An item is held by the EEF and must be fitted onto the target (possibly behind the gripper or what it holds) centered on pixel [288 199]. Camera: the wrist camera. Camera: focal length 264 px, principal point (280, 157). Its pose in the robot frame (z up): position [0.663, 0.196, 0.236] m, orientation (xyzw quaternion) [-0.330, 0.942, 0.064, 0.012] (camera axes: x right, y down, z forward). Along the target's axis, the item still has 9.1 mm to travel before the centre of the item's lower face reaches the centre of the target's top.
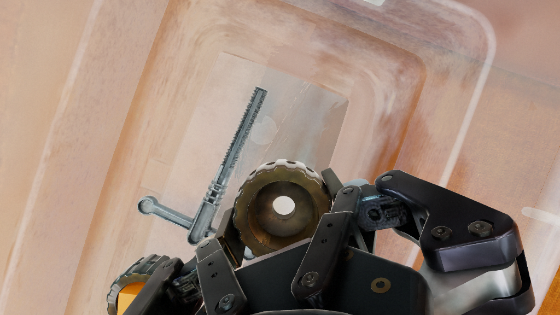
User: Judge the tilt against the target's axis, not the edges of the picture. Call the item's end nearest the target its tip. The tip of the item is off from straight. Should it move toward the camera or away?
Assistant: toward
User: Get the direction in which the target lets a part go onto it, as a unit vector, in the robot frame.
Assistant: [0.00, 0.00, -1.00]
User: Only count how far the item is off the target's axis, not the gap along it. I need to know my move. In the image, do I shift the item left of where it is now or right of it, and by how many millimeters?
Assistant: Right of it, 2.5 mm
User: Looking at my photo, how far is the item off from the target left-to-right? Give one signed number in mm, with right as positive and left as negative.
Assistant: -2.5 mm
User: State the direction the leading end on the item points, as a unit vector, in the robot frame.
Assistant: [-0.01, 0.06, -1.00]
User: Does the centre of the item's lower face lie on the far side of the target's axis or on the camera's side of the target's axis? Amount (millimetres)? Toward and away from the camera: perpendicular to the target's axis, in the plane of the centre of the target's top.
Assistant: Far side, 0.5 mm
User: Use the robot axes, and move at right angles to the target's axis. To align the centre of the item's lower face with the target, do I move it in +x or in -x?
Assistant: -x
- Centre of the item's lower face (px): (284, 203)
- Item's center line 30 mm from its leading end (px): (282, 215)
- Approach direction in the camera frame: [0.06, -0.11, 0.99]
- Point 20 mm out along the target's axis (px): (287, 208)
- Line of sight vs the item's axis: 13 deg
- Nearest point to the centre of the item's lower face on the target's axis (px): (287, 203)
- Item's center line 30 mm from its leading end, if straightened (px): (281, 218)
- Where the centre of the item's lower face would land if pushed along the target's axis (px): (284, 199)
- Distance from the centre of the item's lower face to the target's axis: 2.5 mm
